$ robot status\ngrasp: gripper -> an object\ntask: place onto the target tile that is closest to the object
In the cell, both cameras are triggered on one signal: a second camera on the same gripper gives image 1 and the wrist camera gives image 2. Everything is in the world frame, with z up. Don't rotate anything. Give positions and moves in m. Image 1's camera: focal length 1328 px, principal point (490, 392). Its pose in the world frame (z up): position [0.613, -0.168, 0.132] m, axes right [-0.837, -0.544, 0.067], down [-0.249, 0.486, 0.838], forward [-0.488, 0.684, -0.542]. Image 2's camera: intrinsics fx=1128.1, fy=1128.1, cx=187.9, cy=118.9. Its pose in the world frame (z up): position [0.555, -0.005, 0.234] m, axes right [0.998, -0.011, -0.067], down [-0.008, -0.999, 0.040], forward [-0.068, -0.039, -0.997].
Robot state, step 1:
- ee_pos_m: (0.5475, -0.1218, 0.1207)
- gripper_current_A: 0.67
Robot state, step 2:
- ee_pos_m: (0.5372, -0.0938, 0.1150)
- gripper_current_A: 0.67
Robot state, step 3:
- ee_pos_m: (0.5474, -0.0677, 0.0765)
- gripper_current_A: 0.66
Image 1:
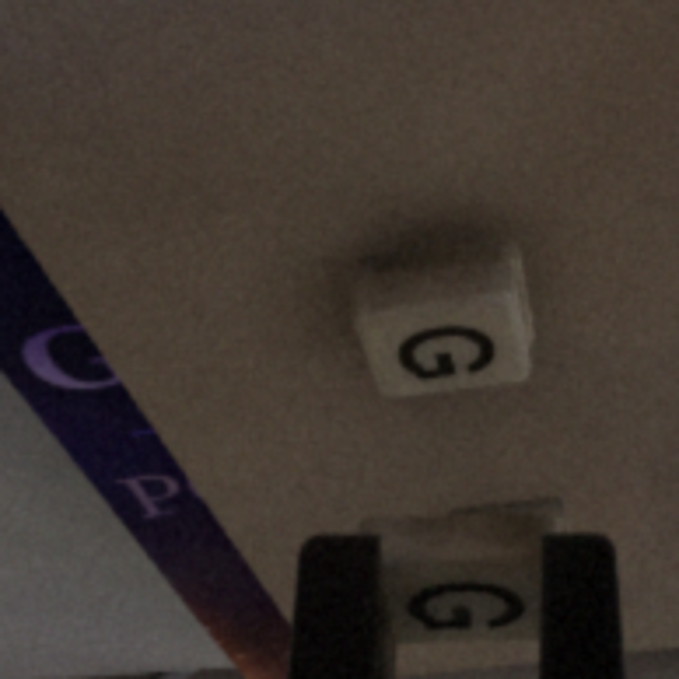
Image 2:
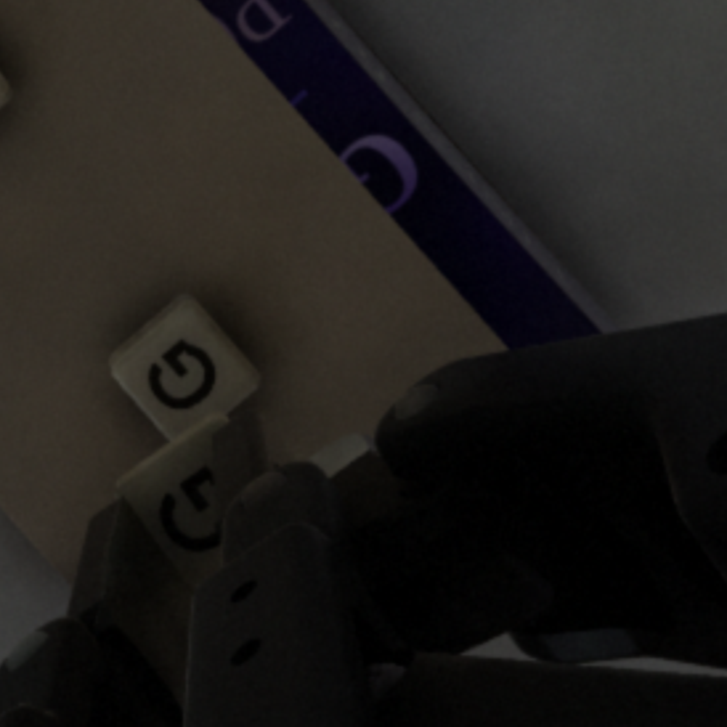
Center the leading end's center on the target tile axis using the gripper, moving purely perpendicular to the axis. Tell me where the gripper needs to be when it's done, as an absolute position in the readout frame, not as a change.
(0.5423, -0.0592, 0.0765)
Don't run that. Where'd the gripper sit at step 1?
(0.5475, -0.1218, 0.1207)
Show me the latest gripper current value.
0.66 A
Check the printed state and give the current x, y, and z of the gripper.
(0.5474, -0.0677, 0.0765)
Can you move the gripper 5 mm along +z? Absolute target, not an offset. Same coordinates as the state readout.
(0.5474, -0.0677, 0.0815)
